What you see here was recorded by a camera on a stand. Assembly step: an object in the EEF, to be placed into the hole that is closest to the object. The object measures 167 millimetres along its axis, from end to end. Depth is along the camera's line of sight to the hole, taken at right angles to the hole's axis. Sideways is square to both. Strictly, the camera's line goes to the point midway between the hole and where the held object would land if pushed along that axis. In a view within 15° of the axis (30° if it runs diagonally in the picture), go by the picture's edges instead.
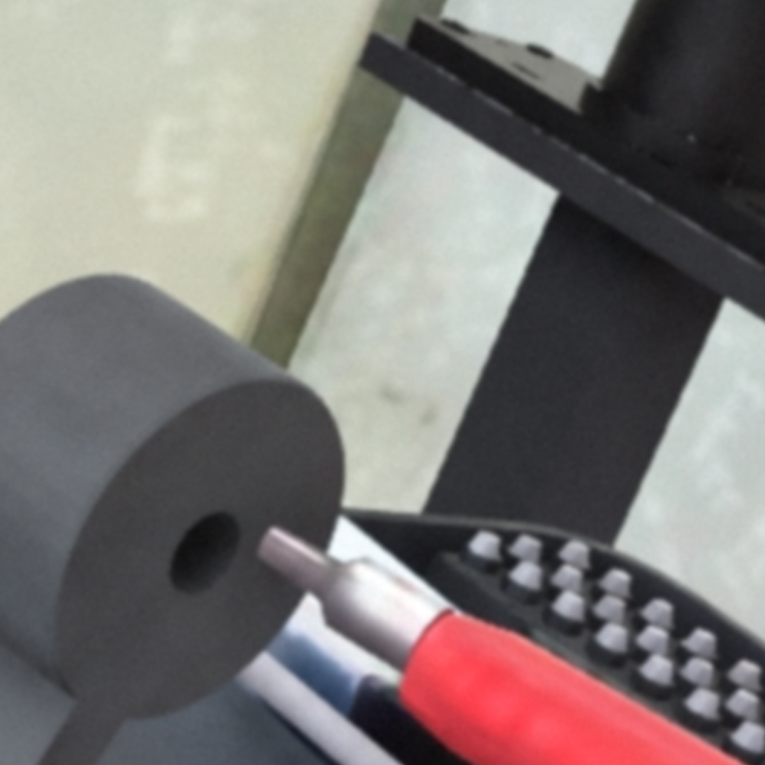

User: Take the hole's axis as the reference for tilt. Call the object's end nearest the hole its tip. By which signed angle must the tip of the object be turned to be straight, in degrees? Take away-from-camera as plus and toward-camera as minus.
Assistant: +10°
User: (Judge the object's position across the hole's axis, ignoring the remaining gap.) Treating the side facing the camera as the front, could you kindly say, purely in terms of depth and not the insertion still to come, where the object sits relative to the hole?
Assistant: Behind it
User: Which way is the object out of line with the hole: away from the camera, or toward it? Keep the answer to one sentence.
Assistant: It is out of line away from the camera.
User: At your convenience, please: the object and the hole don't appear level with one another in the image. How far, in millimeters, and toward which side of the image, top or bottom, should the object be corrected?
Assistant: Toward the bottom, 3.7 mm
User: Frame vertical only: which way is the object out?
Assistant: Toward the top
